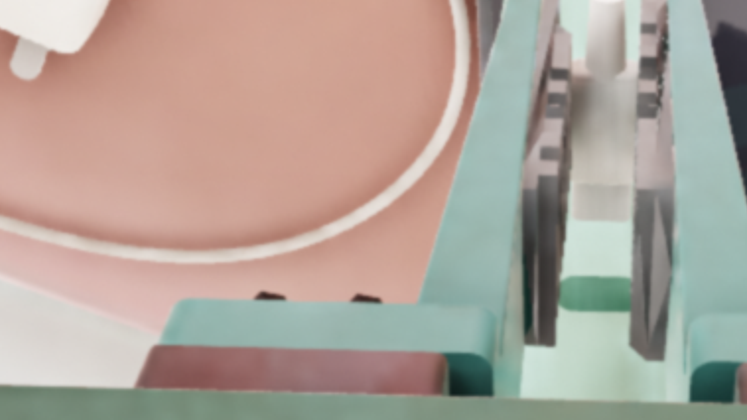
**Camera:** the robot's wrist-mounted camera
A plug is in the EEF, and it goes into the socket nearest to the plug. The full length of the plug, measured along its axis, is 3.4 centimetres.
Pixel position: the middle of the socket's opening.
(599, 293)
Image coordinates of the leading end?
(601, 217)
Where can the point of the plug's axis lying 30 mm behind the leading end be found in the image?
(606, 25)
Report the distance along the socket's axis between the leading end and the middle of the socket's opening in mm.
21.1 mm
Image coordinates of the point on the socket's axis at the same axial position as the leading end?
(600, 181)
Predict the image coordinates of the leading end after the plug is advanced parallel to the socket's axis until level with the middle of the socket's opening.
(600, 331)
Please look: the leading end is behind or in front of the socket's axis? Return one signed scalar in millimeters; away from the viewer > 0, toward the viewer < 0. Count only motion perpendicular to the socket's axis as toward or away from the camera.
-8.5
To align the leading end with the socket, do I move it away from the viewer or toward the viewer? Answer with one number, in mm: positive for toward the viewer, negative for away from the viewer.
-8.5
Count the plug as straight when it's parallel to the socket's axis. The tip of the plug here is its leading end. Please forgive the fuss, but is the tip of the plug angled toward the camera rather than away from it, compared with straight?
Yes
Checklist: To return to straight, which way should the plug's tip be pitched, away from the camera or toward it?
The tip should be pitched 3° away from the camera.
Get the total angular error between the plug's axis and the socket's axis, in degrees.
3°
